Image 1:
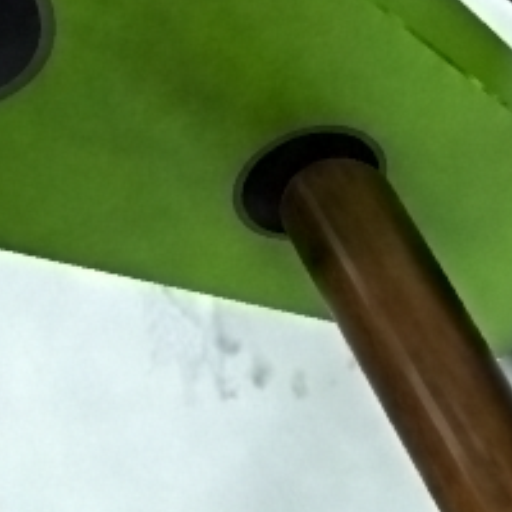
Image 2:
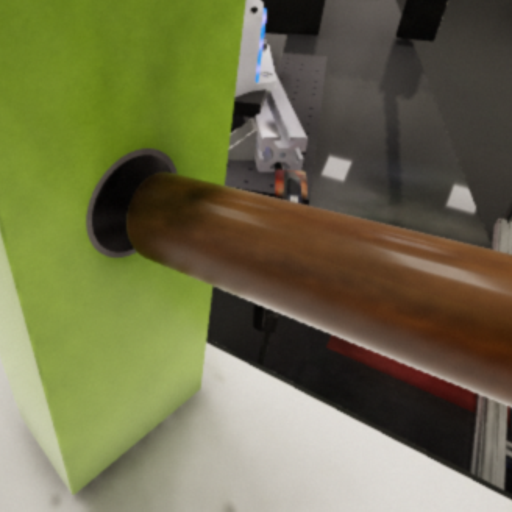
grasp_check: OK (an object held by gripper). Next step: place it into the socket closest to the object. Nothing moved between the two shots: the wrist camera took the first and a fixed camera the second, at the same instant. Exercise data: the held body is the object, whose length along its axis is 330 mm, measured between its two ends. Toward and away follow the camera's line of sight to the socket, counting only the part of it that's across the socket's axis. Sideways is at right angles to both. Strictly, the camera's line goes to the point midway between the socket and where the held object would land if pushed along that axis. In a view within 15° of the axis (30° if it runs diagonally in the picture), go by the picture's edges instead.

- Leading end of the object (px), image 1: (334, 199)
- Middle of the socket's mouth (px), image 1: (313, 186)
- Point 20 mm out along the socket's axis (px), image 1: (381, 298)
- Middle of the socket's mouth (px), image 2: (135, 205)
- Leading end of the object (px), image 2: (152, 213)
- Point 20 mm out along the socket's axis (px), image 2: (211, 258)
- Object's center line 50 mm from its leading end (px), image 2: (452, 313)
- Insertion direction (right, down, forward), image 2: [-0.67, -0.47, 0.58]
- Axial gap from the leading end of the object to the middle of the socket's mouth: 3 mm
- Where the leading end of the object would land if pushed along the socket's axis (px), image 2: (141, 206)
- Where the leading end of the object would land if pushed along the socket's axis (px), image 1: (323, 181)
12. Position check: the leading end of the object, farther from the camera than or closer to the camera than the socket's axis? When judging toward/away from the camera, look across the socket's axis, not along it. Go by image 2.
Farther
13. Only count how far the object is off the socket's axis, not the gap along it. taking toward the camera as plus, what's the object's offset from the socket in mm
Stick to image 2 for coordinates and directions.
-1 mm
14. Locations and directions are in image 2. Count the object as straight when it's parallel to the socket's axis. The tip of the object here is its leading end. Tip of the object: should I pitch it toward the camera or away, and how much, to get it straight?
Toward, 5.7°
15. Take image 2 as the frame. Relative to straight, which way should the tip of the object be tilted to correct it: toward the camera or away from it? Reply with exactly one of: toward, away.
toward
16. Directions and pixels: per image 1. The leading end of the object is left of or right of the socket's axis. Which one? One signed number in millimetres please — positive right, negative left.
2
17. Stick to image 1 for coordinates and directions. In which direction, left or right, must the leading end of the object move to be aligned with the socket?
Left
